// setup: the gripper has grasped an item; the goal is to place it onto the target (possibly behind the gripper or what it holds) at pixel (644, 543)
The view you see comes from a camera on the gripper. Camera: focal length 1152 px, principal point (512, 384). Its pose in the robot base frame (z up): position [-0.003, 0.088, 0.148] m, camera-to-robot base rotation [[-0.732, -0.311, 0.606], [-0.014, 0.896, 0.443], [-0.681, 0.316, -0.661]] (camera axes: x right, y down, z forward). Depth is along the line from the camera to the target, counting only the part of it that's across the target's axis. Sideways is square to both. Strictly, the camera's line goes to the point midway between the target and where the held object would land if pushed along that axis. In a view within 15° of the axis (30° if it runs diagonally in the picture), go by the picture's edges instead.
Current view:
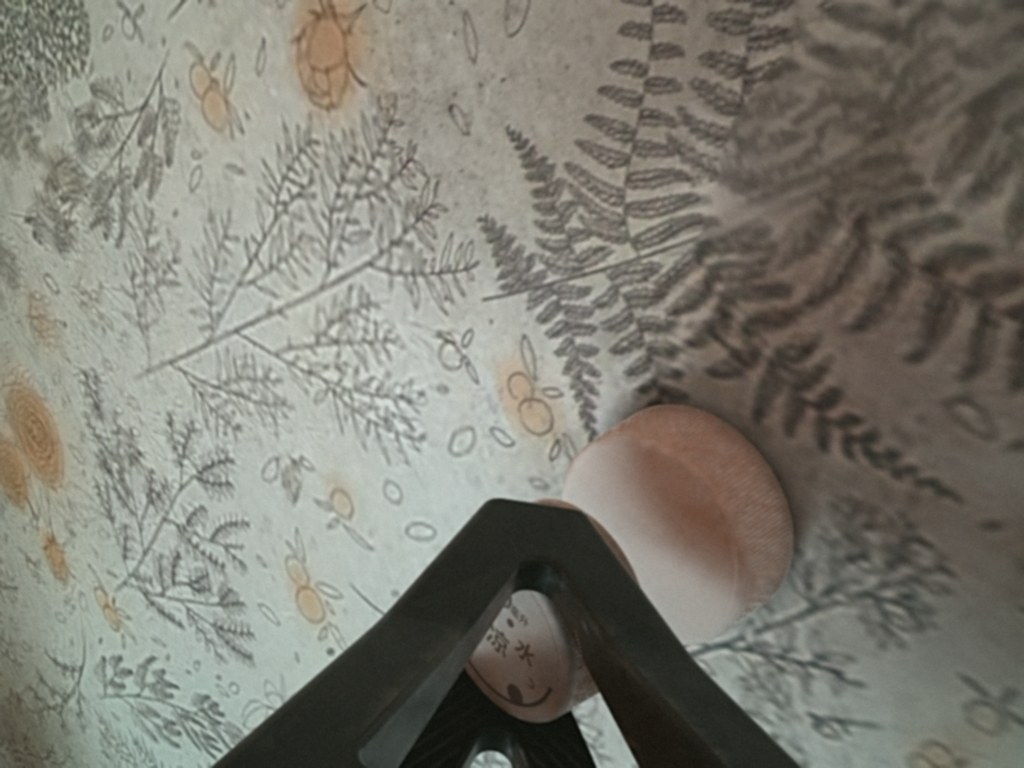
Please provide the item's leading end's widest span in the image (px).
198

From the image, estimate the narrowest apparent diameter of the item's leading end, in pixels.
116

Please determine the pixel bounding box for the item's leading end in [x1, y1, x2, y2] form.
[508, 497, 649, 680]

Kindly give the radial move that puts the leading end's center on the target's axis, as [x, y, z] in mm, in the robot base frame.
[4.2, 5.3, 0.0]

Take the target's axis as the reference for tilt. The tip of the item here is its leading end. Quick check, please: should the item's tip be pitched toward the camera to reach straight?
No

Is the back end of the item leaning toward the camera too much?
No

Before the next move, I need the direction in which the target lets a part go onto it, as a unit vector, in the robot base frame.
[0.00, 0.00, -1.00]

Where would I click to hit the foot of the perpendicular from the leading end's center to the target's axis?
(552, 606)

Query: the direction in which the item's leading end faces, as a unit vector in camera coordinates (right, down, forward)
[0.73, -0.29, 0.62]

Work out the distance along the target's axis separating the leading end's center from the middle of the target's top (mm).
23.5

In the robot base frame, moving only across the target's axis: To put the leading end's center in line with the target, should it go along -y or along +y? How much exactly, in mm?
5.3 mm +y

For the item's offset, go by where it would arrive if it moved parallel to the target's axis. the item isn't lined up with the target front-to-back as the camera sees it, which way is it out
forward, toward the camera

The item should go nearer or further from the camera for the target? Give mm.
Further, 6.7 mm.

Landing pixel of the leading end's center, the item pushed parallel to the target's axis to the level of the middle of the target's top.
(667, 526)

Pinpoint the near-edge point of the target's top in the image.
(715, 496)

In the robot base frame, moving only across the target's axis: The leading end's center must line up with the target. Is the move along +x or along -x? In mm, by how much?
4.2 mm +x

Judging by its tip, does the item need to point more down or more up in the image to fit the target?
up

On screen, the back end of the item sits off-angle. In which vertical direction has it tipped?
Up

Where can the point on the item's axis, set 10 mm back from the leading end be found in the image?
(526, 617)
